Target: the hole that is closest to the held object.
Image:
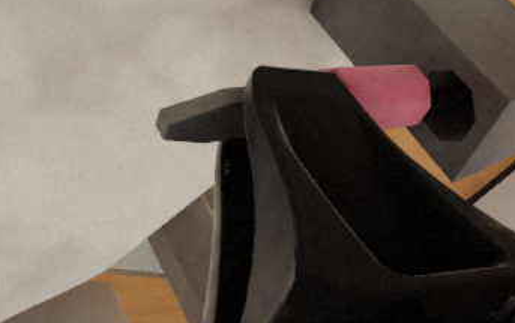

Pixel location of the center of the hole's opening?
(445,106)
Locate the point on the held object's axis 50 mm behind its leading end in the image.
(279,108)
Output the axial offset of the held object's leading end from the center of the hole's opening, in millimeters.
12 mm
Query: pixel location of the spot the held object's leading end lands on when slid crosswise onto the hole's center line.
(420,113)
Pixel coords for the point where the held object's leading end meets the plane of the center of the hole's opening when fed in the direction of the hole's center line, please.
(434,88)
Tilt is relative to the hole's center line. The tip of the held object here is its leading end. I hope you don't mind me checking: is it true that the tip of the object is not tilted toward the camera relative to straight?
Yes
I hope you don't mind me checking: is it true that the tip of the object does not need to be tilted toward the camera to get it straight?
No
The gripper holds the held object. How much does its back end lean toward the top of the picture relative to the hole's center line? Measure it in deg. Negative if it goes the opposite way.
5.5
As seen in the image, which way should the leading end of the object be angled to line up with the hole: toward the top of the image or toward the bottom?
top
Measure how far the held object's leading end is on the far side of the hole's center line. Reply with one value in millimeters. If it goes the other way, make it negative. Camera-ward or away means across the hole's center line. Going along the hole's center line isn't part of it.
3
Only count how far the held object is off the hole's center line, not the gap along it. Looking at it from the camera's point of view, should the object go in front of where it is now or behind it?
front
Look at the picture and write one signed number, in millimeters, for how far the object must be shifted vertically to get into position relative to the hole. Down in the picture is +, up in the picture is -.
+7 mm
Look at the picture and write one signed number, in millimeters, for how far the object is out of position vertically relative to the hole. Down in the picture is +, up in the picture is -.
-7 mm
